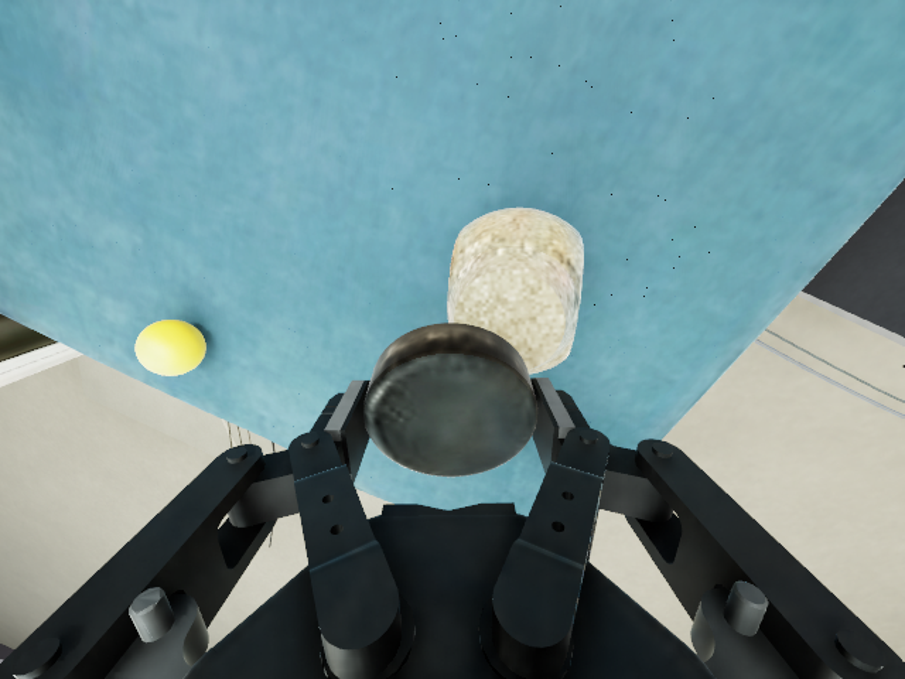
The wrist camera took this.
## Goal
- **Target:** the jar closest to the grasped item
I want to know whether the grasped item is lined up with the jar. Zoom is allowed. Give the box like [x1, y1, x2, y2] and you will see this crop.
[280, 160, 630, 510]
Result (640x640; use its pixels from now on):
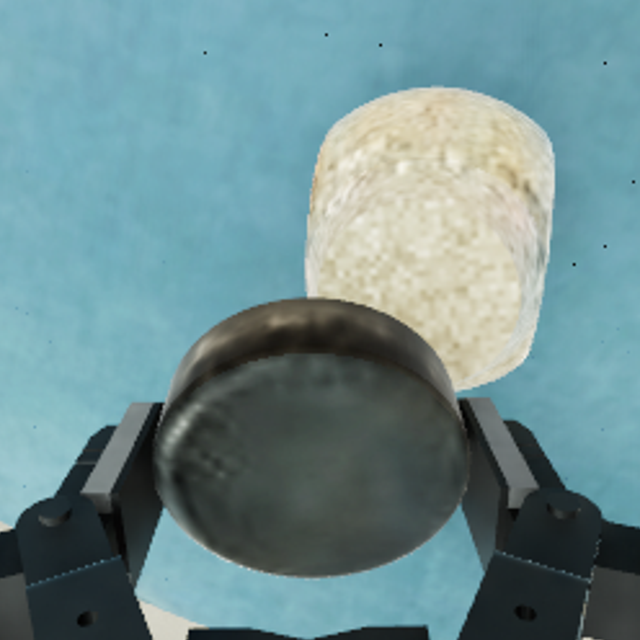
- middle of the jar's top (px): x=416, y=300
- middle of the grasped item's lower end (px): x=311, y=419
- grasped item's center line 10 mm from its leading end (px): x=311, y=450
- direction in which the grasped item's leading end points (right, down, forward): [0.00, -0.55, 0.84]
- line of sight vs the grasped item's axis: 41°
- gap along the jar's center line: 41 mm
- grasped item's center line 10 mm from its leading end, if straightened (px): x=301, y=444
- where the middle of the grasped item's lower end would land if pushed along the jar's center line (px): x=343, y=343
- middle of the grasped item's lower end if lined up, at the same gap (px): x=401, y=370
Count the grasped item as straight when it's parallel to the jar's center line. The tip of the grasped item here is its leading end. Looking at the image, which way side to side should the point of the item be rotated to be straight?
Right
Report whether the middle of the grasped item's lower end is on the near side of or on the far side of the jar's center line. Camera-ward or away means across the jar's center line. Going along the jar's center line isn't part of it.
far side
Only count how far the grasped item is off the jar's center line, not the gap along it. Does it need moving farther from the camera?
No.
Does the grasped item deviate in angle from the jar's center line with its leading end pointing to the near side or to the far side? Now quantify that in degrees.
6° to the near side
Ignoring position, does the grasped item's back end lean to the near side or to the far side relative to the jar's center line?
far side
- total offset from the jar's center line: 25 mm
